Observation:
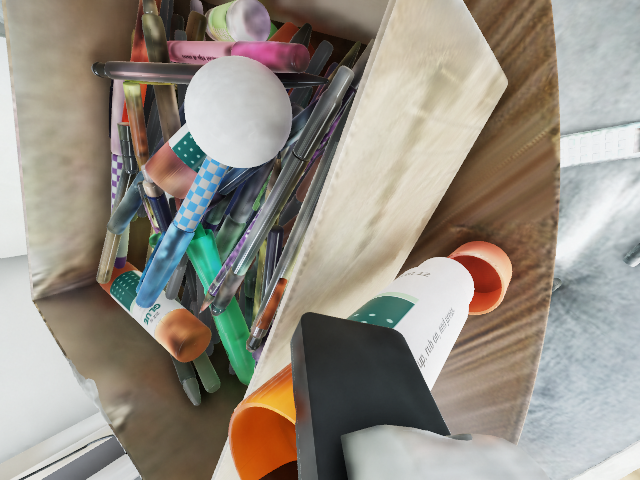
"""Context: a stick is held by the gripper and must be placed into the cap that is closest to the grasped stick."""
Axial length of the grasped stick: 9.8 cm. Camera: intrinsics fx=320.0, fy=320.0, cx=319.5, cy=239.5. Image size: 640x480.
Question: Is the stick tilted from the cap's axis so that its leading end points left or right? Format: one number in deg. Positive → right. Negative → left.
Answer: -2

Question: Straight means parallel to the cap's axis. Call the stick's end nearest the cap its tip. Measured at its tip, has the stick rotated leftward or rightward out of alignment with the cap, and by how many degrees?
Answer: Leftward, 2°

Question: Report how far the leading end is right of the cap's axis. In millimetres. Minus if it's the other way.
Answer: -8
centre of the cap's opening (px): (468, 284)
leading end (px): (442, 285)
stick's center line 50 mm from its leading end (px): (396, 340)
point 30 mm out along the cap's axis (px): (447, 311)
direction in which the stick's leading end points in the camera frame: [0.57, -0.20, 0.80]
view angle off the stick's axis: 24 degrees
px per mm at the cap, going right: 2.7
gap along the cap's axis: 6 mm
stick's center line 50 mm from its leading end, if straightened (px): (391, 339)
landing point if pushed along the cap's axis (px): (446, 280)
